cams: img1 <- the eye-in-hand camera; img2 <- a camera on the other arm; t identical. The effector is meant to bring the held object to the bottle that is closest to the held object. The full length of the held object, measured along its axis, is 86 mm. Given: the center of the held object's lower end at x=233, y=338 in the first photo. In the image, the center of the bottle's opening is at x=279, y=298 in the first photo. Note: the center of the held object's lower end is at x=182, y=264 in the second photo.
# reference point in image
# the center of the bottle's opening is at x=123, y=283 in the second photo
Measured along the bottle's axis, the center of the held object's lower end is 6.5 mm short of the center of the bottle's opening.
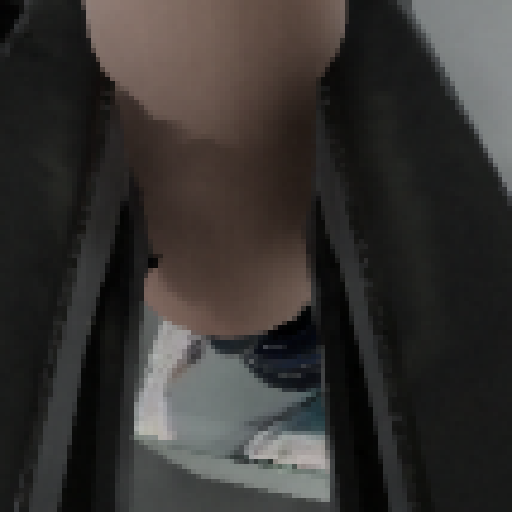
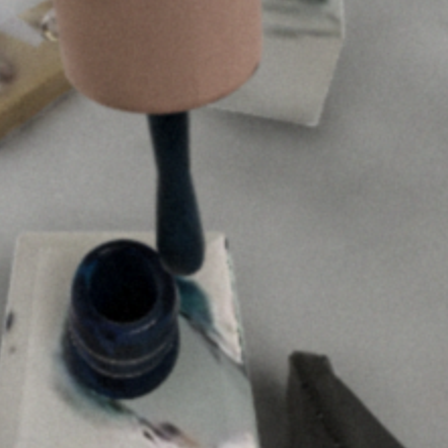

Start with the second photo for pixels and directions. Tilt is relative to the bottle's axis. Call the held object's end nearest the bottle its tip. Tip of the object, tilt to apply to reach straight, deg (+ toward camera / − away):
-9°
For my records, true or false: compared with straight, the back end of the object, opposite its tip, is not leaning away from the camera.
False
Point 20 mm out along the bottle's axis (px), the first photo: x=230, y=240
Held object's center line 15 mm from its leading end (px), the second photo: x=171, y=148
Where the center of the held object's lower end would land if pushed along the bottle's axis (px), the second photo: x=178, y=295
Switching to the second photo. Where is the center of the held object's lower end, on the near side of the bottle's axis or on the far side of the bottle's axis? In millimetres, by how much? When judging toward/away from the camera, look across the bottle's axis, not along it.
1 mm to the near side
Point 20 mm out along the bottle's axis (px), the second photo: x=124, y=169
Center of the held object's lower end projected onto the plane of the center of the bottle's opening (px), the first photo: x=249, y=353
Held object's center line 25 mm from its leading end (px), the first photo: x=228, y=244
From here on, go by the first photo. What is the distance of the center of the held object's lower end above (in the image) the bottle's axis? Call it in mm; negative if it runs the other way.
-5
